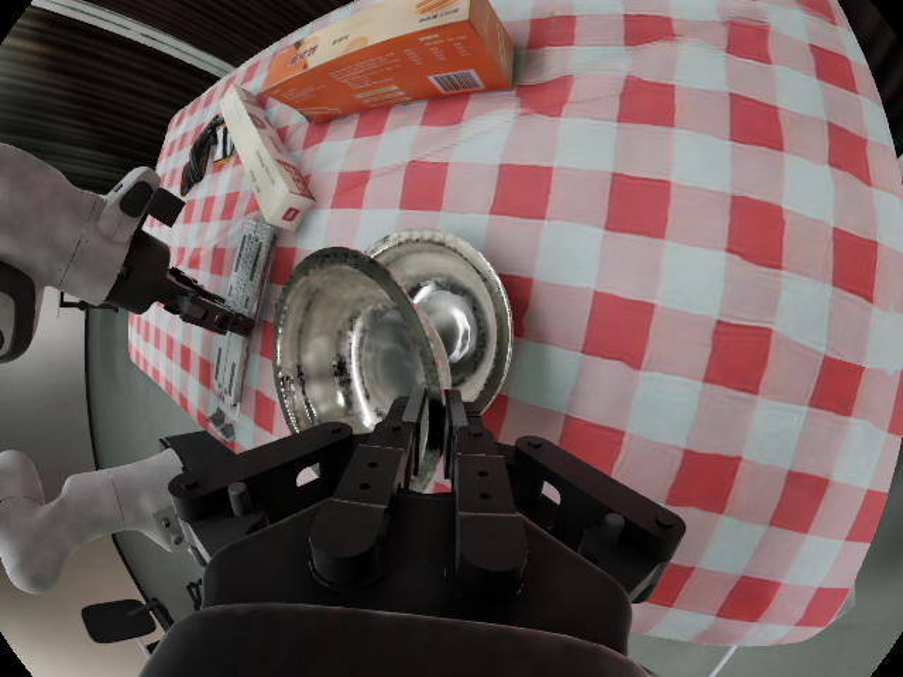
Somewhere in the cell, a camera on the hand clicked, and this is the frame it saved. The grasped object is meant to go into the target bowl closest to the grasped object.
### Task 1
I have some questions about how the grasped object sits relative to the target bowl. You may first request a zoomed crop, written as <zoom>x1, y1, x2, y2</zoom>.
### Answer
<zoom>100, 170, 580, 650</zoom>
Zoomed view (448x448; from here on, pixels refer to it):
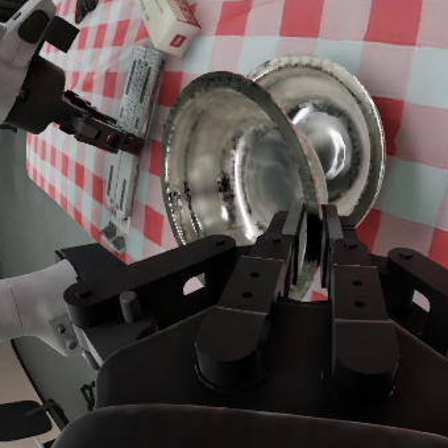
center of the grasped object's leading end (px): [276, 185]
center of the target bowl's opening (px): [286, 152]
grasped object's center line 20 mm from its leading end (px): [252, 192]
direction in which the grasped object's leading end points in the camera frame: [0.58, -0.13, 0.80]
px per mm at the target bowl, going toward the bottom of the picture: 1.5
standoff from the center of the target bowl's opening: 19.0 mm
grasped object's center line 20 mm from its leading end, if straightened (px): [255, 188]
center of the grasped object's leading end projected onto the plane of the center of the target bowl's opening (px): [293, 183]

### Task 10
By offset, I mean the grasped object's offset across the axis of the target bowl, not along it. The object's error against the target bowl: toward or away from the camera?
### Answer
Toward

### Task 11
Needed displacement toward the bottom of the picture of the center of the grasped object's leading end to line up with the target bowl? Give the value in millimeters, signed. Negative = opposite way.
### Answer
-20.7

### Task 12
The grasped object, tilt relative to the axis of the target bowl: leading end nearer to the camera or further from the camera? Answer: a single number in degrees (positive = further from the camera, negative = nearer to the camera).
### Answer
-10

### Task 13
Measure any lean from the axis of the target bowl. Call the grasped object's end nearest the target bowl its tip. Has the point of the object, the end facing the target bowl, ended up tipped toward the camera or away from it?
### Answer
Toward the camera

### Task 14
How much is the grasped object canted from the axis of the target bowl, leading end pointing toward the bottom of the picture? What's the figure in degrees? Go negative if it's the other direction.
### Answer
-6

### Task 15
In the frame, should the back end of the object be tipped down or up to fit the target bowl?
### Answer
up
